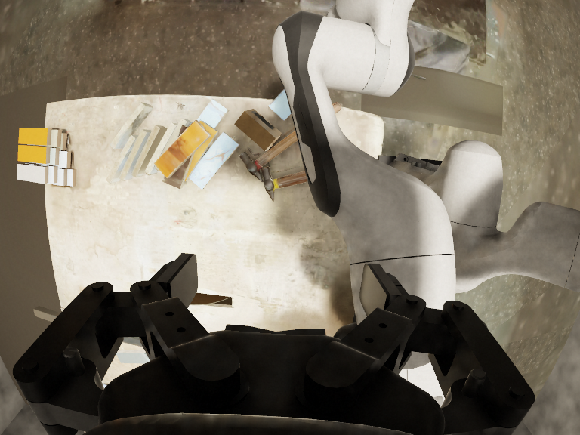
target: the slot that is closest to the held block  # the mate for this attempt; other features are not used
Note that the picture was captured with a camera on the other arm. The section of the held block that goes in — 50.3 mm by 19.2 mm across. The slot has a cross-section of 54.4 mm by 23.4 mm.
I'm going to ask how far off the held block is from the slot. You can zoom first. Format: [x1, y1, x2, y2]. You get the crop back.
[220, 70, 320, 170]
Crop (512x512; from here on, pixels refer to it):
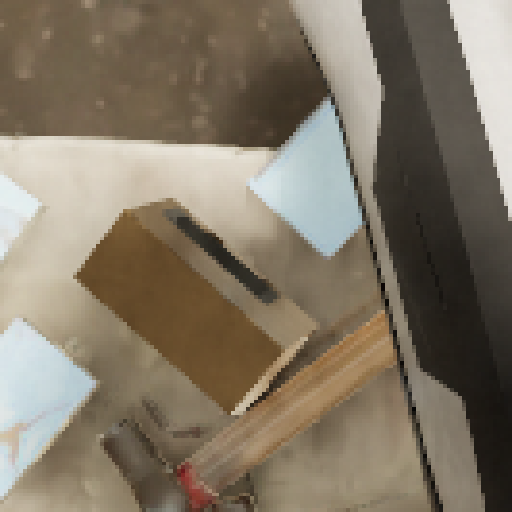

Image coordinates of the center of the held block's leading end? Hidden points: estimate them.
x=291, y=219

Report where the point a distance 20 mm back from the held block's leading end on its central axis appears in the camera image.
x=320, y=188

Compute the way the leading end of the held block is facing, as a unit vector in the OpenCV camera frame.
[-0.67, 0.59, 0.45]

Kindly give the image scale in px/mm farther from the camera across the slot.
0.6

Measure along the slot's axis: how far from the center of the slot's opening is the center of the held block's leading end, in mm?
32.4 mm

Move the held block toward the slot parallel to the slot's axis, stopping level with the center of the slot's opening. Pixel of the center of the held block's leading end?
x=247, y=271

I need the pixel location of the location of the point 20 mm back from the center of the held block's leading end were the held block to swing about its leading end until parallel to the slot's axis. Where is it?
x=319, y=187

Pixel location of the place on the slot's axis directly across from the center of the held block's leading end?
x=265, y=201

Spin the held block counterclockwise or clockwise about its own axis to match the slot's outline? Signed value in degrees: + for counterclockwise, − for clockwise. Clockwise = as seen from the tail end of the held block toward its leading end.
-1

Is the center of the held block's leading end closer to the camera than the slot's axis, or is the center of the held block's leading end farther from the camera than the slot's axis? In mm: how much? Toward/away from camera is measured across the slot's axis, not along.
Hard to tell from this view: probably between 14.0 mm closer and 12.0 mm farther. I'd look again from closer, or from another side.
